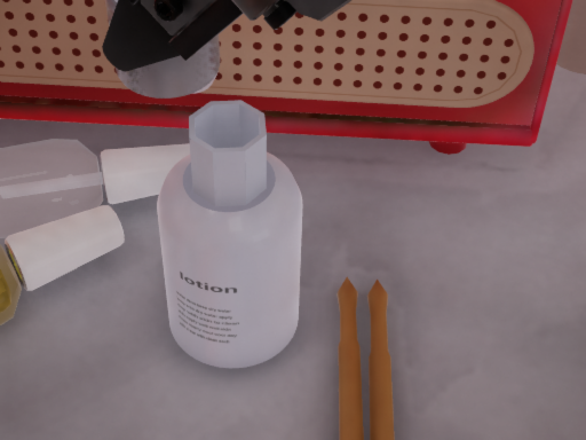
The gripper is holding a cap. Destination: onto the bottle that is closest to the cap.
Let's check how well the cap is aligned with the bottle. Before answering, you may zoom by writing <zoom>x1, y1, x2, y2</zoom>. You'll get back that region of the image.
<zoom>0, 0, 310, 310</zoom>
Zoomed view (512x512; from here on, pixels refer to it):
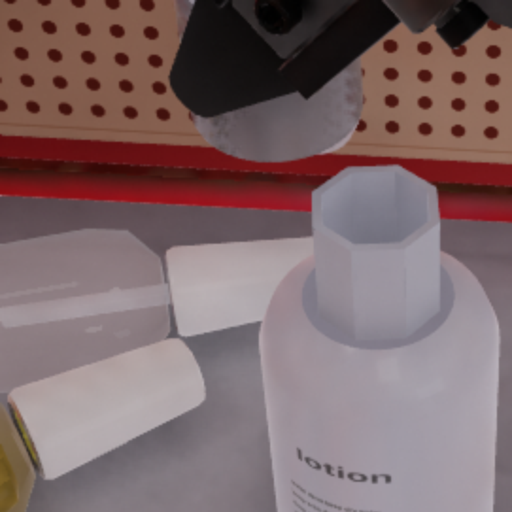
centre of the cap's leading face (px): [278, 110]
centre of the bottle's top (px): [375, 206]
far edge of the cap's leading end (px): [276, 58]
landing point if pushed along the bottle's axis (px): [284, 179]
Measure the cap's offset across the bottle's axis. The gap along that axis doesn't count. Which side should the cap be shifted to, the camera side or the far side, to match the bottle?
The camera side, 7.3 mm.
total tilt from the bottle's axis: 1 degree
